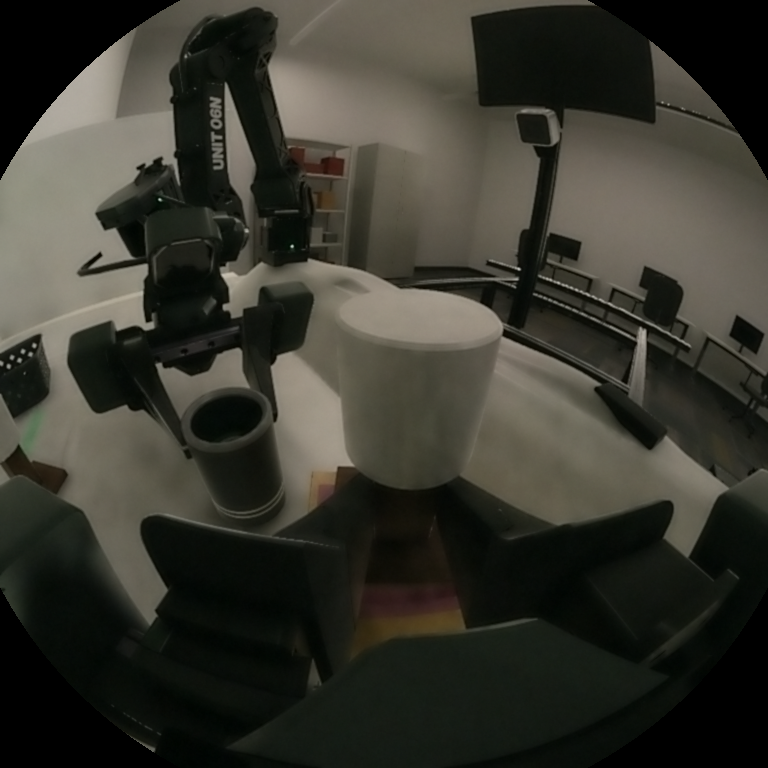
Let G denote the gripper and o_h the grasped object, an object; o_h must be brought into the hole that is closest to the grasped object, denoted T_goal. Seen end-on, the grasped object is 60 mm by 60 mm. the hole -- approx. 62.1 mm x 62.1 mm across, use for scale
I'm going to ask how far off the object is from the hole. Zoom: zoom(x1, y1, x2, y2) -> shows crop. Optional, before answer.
zoom(200, 230, 640, 670)
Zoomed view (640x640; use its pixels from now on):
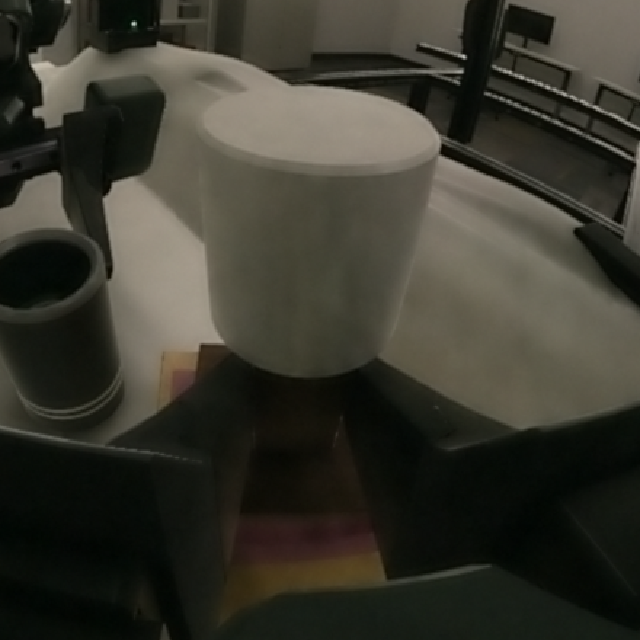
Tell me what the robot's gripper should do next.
Tilt the object's tail end 5° right and 2° away from the camera, pivoting on its bottom. Turn it 5° counterclockwise, as seen from its tail end. Shift the object 1.0 mm left. Then push it straight in.
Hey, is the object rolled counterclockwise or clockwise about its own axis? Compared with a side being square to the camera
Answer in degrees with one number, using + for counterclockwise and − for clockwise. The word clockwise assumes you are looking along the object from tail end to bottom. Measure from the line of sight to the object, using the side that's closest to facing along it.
8
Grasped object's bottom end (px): [290, 432]
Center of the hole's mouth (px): [280, 456]
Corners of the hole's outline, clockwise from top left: [189, 384], [349, 382], [388, 529], [185, 544]
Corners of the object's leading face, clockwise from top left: [201, 356], [371, 356], [403, 515], [181, 520]
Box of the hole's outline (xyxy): [185, 382, 388, 544]
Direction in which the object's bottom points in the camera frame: [-0.02, 0.84, 0.54]
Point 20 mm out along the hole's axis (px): [288, 427]
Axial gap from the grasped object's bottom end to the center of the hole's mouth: 18.3 mm
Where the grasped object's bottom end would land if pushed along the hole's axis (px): [283, 458]
